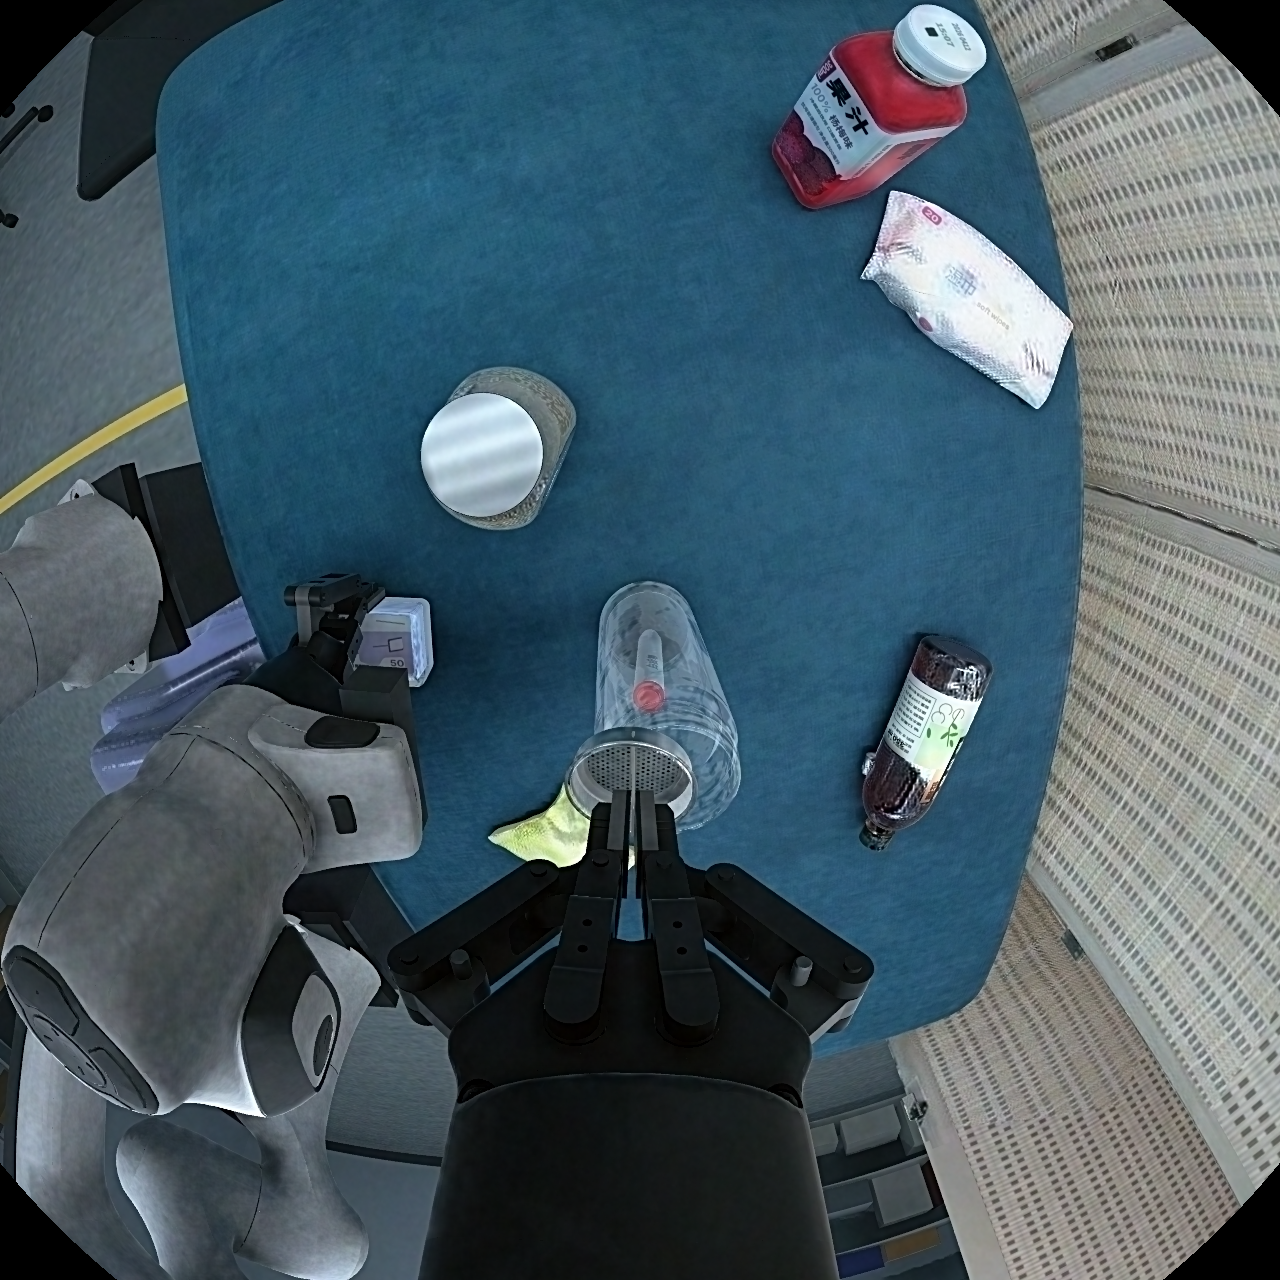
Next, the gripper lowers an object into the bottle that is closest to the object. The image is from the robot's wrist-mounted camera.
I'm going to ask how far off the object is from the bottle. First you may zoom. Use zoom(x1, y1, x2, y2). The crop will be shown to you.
zoom(500, 600, 810, 910)
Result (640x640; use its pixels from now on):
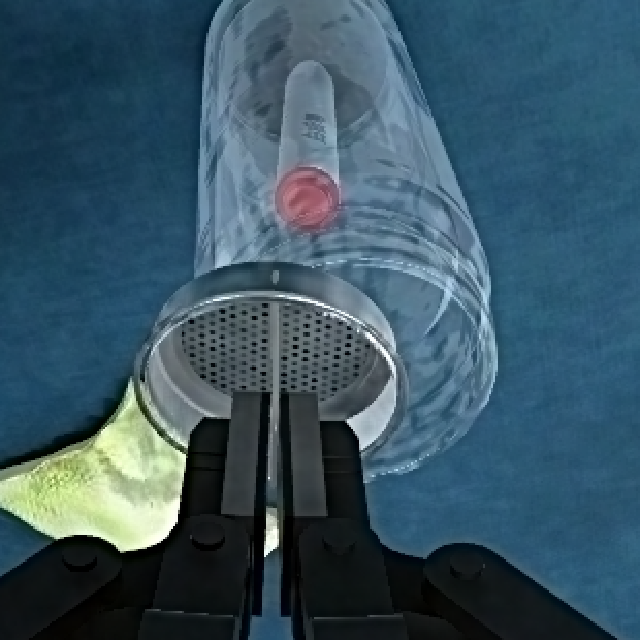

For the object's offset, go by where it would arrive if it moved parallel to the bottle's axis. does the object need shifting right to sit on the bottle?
yes

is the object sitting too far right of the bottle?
no

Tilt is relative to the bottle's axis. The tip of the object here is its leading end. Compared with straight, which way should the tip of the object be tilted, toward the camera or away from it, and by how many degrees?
Away from the camera, 8.8°

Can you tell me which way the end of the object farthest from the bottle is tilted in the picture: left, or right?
Left

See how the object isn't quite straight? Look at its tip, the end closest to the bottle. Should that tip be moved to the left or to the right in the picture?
Left

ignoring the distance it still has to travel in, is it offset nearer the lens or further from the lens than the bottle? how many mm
nearer the lens, 16 mm

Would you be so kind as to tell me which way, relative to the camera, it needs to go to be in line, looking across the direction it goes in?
Away from the camera
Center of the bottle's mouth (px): x=355, y=378
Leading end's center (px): x=274, y=343
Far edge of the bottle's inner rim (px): x=364, y=475
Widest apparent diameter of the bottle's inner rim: 263 px
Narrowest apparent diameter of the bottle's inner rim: 204 px
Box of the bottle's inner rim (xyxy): [223, 268, 484, 476]
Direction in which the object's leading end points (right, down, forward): [0.06, -0.53, 0.85]
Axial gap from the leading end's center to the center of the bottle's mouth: 6 mm
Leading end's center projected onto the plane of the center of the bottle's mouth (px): x=273, y=325
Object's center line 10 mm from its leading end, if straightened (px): x=276, y=374
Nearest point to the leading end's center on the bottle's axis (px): x=358, y=397
